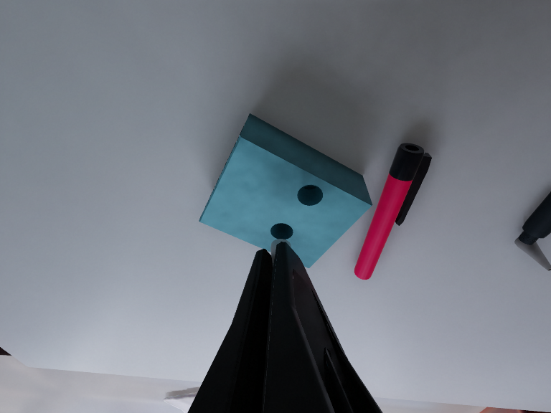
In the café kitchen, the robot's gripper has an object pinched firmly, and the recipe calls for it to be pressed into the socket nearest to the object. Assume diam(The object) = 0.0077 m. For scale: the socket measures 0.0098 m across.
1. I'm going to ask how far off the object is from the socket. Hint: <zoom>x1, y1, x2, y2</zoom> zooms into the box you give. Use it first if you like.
<zoom>240, 170, 340, 270</zoom>
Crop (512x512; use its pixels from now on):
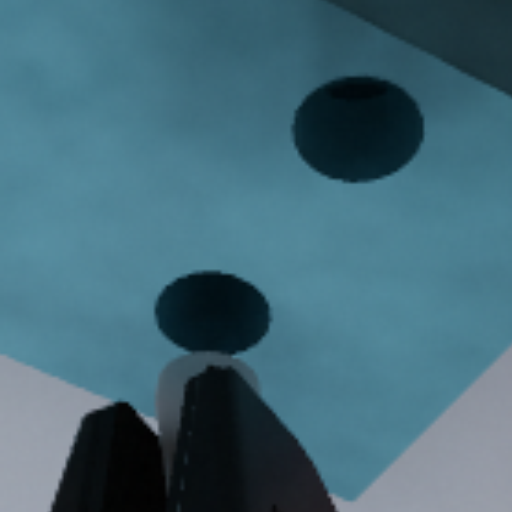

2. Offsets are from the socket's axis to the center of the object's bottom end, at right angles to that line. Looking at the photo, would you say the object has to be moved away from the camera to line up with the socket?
Yes

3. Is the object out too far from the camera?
No

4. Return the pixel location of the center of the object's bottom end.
(208, 387)

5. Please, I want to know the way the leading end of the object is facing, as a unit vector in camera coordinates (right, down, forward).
[0.07, -0.63, 0.77]

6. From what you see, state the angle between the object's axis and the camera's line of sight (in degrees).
47°

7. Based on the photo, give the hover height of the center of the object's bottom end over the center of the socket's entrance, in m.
0.013 m

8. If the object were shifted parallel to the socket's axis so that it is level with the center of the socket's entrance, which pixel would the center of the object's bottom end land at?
(218, 272)
